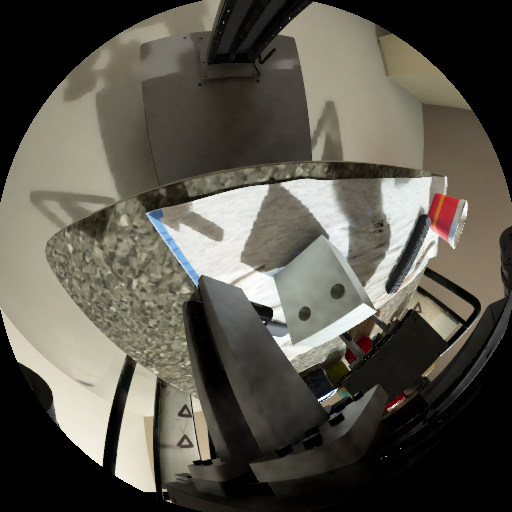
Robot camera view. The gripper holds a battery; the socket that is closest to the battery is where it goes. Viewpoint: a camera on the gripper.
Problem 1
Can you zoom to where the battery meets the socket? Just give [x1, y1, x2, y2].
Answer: [230, 260, 330, 360]
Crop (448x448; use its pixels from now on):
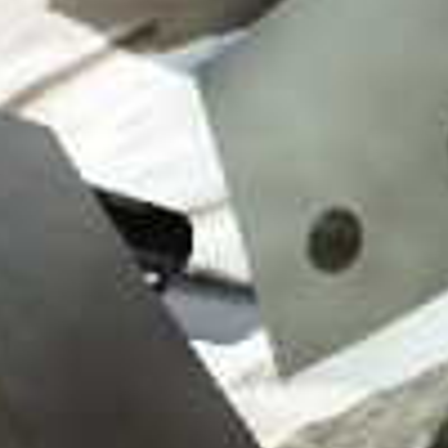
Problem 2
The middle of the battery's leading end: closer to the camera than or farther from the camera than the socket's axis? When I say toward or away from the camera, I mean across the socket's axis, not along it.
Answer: farther
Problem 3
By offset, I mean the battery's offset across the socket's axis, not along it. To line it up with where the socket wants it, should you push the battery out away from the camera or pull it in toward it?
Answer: Pull in
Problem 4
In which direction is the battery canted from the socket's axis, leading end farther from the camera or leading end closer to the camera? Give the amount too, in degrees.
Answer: 0.0°
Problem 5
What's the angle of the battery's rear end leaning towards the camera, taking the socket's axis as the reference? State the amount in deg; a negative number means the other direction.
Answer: 0.0
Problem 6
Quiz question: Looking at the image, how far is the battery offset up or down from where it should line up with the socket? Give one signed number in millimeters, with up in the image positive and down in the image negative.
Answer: -7.4 mm
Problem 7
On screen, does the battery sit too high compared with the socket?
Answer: No
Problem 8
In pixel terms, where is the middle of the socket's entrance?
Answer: [334, 240]
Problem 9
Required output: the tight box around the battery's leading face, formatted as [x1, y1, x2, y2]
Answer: [148, 211, 198, 279]
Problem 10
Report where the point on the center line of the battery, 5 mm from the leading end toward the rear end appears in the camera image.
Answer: [147, 238]
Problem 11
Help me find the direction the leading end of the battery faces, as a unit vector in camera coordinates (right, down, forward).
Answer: [0.75, 0.40, 0.53]
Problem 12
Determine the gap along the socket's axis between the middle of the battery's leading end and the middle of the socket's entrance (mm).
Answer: 31.3
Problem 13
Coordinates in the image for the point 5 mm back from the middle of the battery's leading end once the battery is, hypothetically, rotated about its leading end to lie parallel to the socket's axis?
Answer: [147, 239]
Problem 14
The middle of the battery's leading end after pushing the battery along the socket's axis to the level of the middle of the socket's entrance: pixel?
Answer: [302, 276]
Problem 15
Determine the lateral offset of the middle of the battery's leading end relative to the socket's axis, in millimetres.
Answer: 8.7
